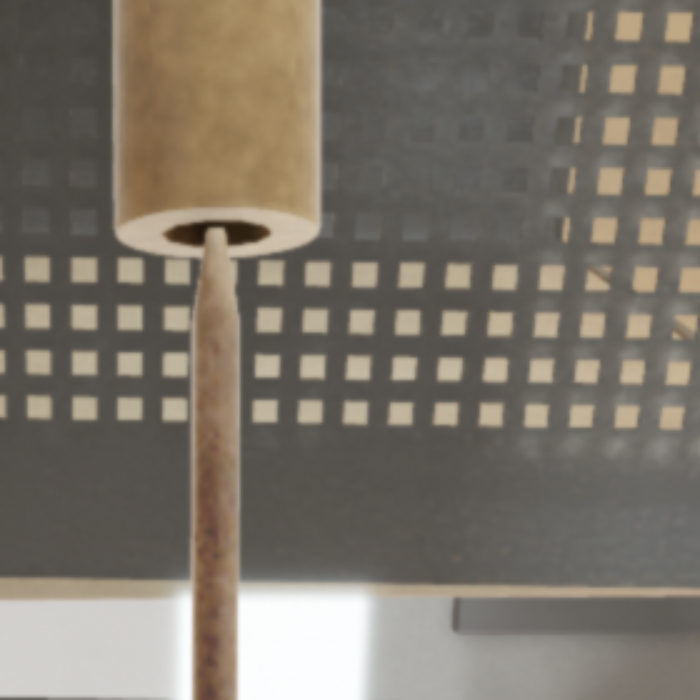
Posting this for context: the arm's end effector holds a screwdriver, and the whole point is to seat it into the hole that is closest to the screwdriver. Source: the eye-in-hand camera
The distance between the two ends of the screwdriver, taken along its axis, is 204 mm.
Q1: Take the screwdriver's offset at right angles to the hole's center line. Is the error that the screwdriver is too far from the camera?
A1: No

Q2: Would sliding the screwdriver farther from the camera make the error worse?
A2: No

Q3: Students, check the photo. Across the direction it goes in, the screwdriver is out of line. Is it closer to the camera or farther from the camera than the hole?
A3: Closer
